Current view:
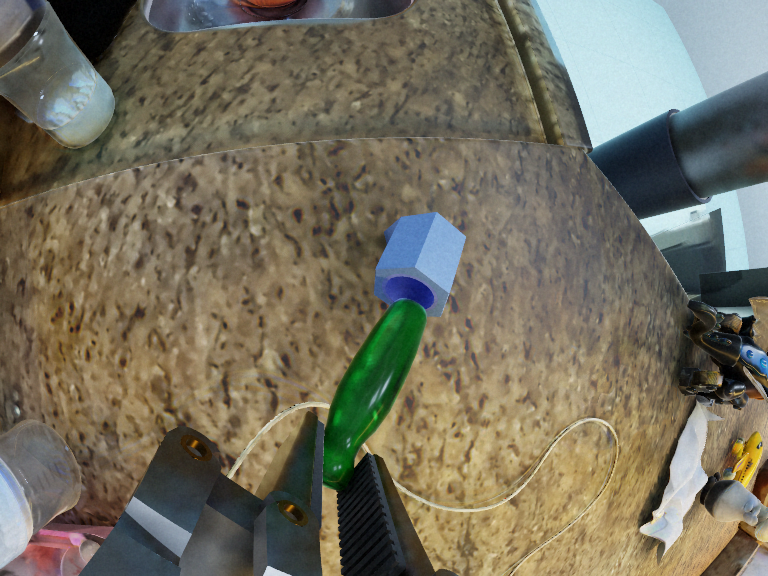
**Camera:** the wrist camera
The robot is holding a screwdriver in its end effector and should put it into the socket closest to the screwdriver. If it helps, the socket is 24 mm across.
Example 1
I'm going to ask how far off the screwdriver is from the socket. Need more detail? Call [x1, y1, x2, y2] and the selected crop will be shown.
[240, 280, 480, 520]
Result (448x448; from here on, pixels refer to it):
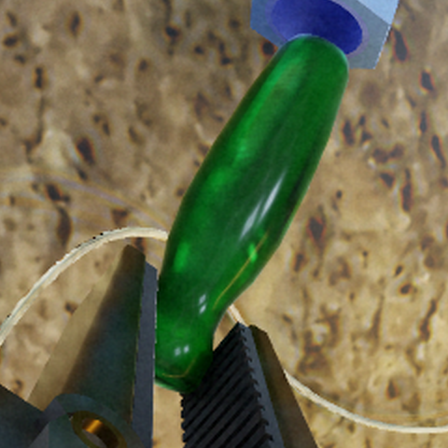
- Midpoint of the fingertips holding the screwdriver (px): (169, 335)

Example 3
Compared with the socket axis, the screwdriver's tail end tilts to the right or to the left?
Left

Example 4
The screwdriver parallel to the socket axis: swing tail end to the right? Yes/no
Yes

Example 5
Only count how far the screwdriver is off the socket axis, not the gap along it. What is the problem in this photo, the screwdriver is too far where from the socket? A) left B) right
B

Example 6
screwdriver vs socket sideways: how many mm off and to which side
3.3 mm, right
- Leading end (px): (320, 51)
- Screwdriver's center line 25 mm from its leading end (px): (278, 132)
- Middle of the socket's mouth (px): (316, 26)
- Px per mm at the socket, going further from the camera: 2.3

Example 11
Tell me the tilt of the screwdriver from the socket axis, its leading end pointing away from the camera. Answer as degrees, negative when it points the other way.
+1
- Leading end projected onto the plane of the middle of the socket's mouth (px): (328, 31)

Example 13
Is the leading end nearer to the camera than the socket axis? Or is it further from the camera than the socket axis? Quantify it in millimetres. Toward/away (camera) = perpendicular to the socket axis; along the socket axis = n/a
0.4 mm further
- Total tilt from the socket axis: 5°
